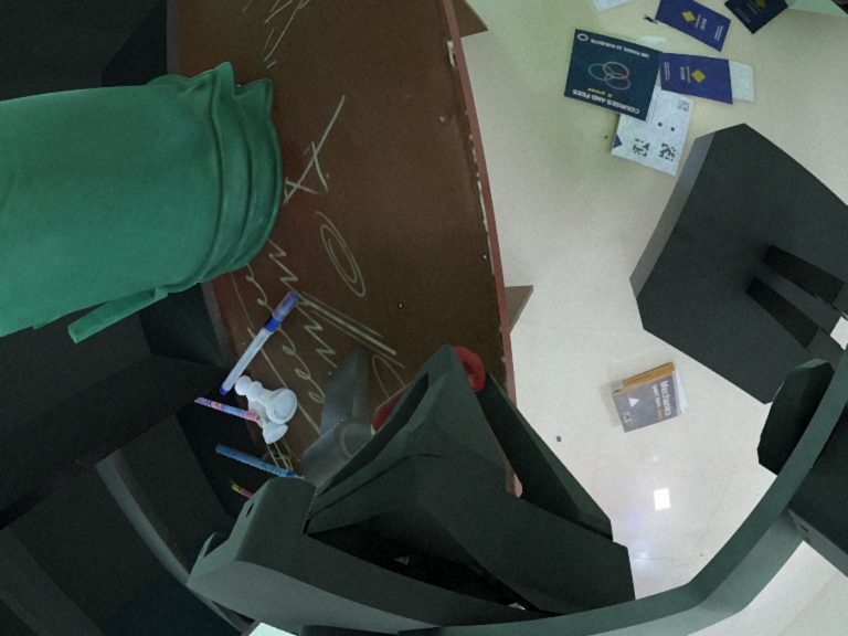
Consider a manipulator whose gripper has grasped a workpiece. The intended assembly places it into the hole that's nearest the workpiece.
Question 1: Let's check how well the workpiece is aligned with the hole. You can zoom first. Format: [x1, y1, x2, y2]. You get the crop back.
[310, 400, 430, 520]
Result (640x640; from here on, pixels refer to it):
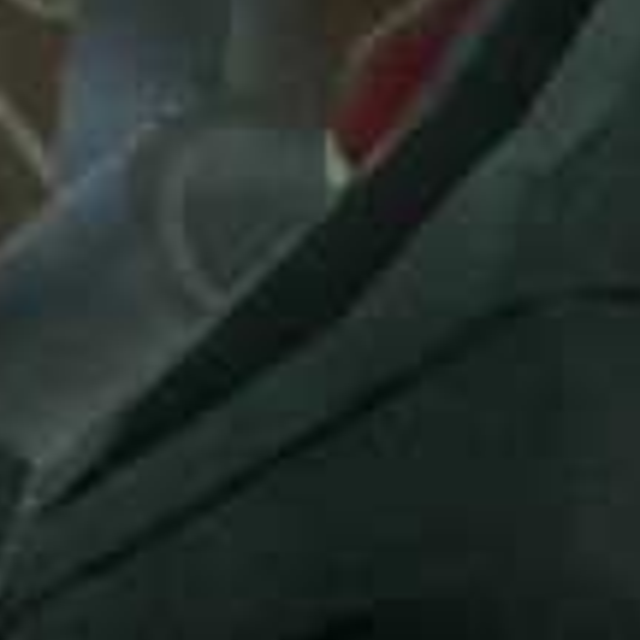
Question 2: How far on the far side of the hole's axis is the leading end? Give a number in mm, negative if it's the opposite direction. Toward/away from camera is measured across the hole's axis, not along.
-3.7
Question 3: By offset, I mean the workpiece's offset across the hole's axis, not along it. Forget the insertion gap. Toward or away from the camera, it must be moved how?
Away from the camera
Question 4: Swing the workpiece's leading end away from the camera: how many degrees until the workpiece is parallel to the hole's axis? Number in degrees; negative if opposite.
-2.8
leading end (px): (363, 160)
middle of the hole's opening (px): (266, 231)
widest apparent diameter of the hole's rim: 191 px
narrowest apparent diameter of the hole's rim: 148 px
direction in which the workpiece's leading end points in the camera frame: [-0.60, 0.55, 0.58]
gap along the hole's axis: 22.1 mm
